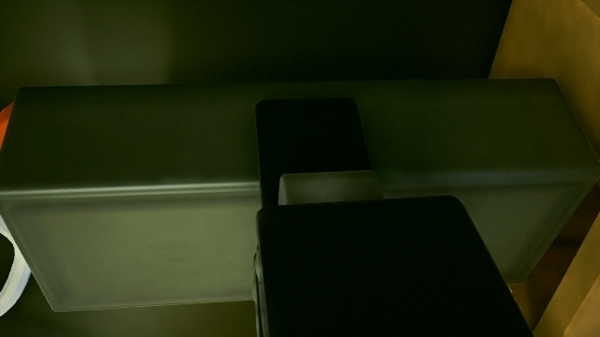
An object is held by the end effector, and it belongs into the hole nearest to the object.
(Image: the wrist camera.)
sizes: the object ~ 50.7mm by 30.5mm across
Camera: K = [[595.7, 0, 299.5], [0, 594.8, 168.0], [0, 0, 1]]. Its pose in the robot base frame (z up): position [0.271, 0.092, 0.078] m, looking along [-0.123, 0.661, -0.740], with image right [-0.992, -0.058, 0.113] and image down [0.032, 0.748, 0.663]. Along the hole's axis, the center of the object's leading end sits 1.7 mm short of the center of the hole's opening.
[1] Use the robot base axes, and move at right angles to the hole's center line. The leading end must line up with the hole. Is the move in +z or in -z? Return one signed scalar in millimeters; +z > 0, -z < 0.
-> 4.0
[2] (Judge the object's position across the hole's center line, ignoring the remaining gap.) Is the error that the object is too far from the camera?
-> No
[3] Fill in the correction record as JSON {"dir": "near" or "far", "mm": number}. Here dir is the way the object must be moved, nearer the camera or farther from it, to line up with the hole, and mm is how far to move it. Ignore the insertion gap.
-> {"dir": "far", "mm": 5.1}
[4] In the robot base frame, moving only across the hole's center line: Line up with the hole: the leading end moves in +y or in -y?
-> +y
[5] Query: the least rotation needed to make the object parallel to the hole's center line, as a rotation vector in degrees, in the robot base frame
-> [0, 0, 0]
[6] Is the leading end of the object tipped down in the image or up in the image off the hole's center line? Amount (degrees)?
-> 0 degrees
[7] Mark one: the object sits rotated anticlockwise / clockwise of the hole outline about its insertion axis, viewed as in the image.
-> clockwise
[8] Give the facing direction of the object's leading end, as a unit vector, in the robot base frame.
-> [-1.00, 0.00, 0.00]
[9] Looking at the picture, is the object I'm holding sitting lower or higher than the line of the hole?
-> higher
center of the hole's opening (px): (538, 226)
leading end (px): (539, 186)
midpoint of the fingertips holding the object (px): (295, 177)
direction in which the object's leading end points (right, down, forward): [0.99, -0.03, 0.12]
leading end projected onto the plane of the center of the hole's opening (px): (545, 186)
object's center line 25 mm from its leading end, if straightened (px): (447, 190)
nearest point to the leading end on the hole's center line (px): (532, 226)
